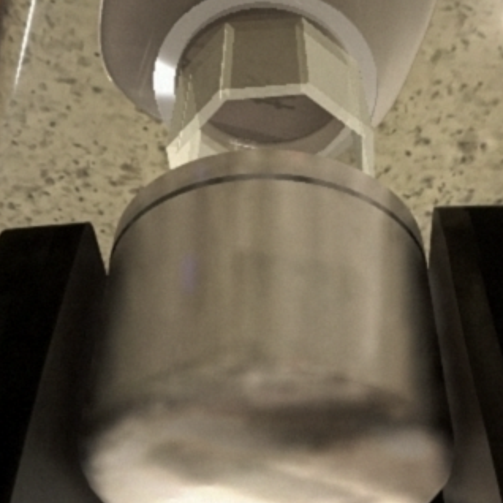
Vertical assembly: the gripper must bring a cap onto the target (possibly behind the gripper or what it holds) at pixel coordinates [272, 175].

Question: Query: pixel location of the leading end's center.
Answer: [270, 259]

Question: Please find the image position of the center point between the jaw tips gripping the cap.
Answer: [266, 285]

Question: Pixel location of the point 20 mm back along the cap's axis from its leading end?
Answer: [268, 448]

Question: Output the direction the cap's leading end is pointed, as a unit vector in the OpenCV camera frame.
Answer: [-0.04, -0.67, 0.74]

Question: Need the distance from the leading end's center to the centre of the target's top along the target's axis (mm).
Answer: 18 mm

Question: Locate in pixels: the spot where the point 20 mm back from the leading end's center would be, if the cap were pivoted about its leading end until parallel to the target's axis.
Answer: [270, 427]

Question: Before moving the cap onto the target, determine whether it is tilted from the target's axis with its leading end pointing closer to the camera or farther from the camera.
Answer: closer

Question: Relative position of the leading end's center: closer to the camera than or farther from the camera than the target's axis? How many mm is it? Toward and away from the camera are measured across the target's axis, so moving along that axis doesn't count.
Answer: closer, 2 mm
